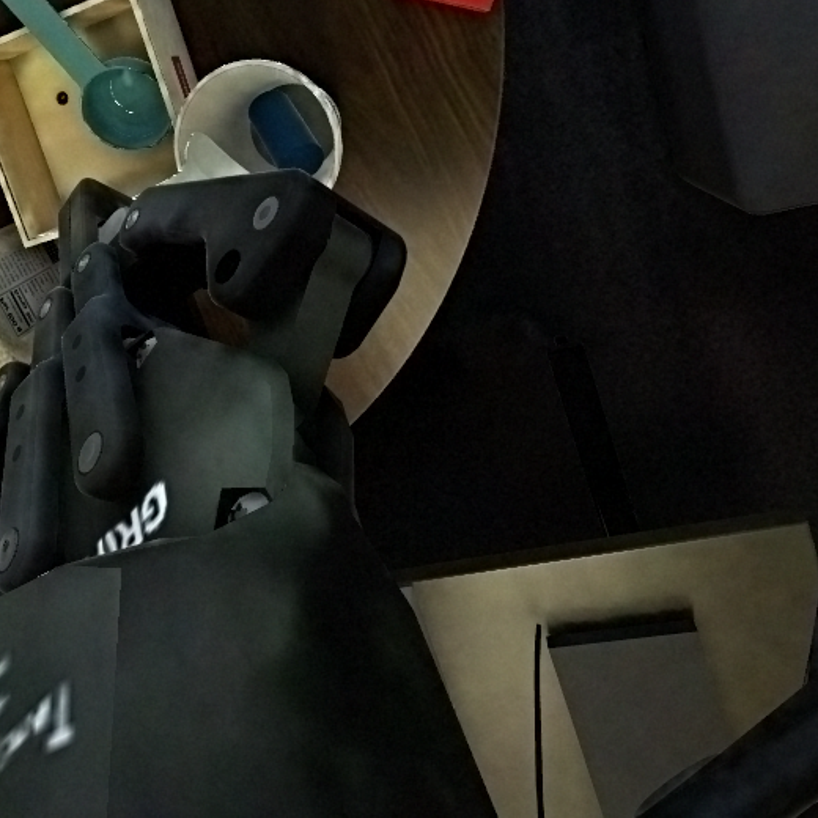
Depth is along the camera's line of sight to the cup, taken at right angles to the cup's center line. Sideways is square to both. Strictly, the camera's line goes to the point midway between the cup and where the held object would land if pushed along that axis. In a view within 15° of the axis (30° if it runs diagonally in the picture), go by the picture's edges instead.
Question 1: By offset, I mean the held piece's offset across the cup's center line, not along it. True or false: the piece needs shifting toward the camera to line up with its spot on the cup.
False
